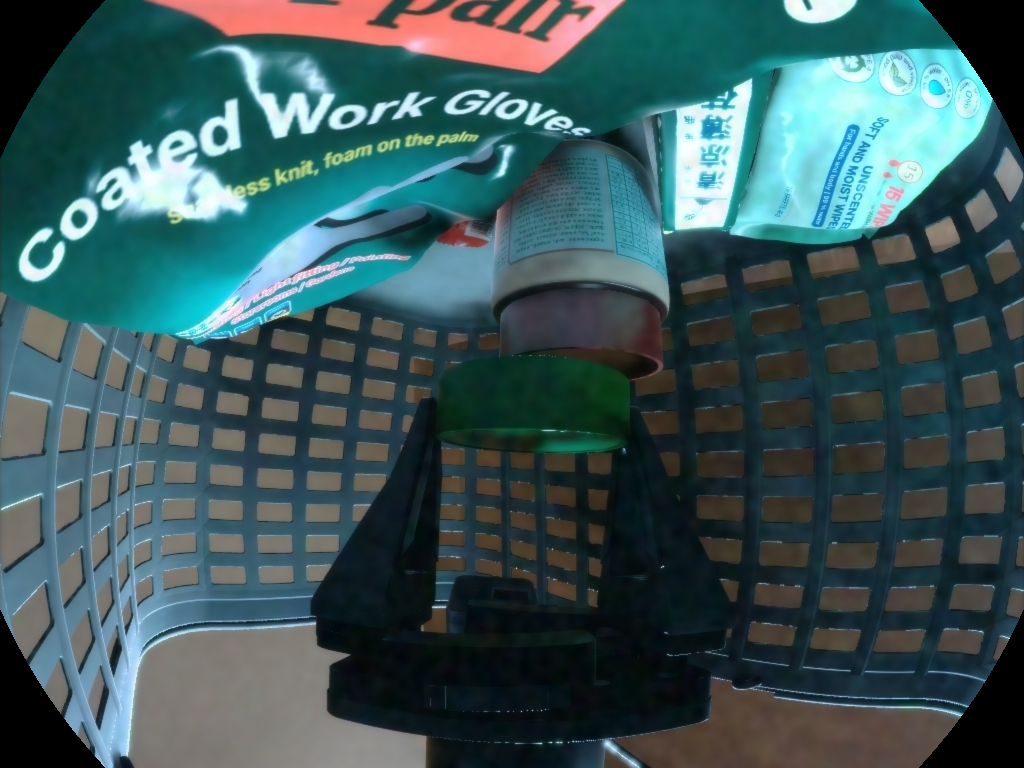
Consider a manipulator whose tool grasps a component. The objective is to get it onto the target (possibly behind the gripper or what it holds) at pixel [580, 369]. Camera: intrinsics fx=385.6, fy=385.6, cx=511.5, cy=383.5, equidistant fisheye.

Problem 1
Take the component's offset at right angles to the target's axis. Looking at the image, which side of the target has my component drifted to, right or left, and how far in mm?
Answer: Left, 16.7 mm
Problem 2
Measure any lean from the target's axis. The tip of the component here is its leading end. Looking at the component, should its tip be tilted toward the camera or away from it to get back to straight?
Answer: toward
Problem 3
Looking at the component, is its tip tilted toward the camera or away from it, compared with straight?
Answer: away
